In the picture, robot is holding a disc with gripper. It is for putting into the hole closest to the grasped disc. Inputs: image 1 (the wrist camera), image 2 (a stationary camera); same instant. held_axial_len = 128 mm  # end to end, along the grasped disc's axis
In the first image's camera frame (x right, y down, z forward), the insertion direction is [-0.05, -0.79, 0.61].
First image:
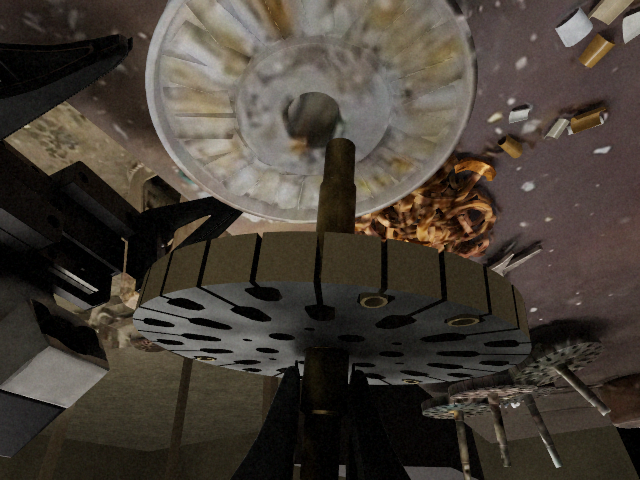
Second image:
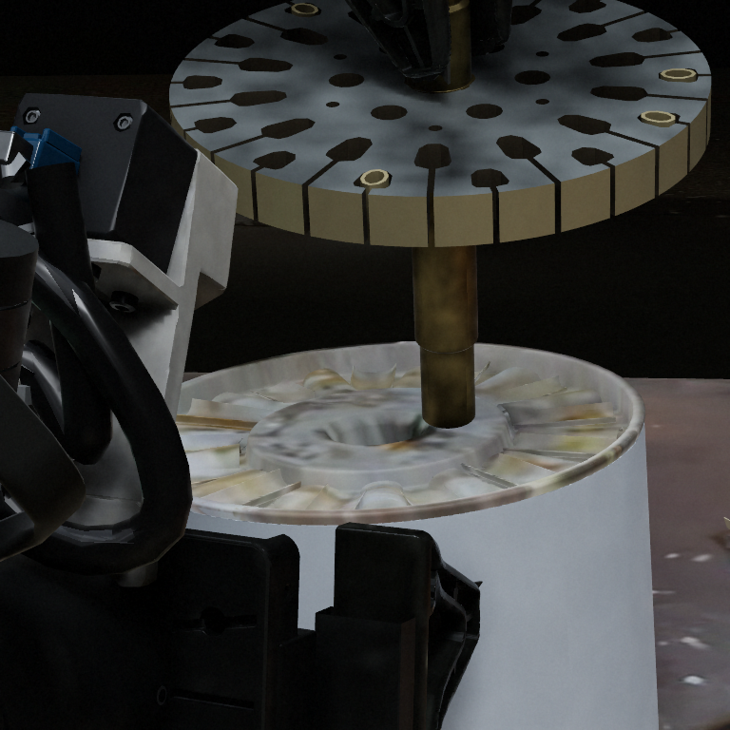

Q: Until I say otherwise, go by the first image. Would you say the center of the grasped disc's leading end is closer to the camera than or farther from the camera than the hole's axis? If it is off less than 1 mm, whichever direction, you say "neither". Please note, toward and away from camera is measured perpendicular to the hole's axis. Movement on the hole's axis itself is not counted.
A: Farther

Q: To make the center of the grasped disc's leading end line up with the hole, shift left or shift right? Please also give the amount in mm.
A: Left, 10.4 mm

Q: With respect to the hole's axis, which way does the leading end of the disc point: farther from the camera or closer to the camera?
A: Closer

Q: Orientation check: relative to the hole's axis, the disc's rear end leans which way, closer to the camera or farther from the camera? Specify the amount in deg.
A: Farther, 9 degrees

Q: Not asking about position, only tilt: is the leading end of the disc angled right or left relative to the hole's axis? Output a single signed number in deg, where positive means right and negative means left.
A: 8
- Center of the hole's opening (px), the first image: (313, 119)
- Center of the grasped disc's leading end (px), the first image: (340, 147)
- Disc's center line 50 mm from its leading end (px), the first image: (334, 247)
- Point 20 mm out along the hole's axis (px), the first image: (315, 150)
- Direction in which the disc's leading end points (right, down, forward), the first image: [0.07, -0.88, 0.47]
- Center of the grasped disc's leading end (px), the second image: (448, 415)
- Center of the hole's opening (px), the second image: (377, 427)
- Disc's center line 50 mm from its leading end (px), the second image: (443, 233)
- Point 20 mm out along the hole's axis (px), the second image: (371, 350)
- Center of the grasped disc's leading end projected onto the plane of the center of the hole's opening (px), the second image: (449, 424)
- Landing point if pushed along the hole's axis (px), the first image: (340, 144)

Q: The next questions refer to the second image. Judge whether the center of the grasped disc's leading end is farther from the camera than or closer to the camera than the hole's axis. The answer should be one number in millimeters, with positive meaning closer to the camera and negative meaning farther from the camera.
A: 1.5

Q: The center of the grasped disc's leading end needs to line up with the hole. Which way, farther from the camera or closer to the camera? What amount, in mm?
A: Farther, 1.5 mm
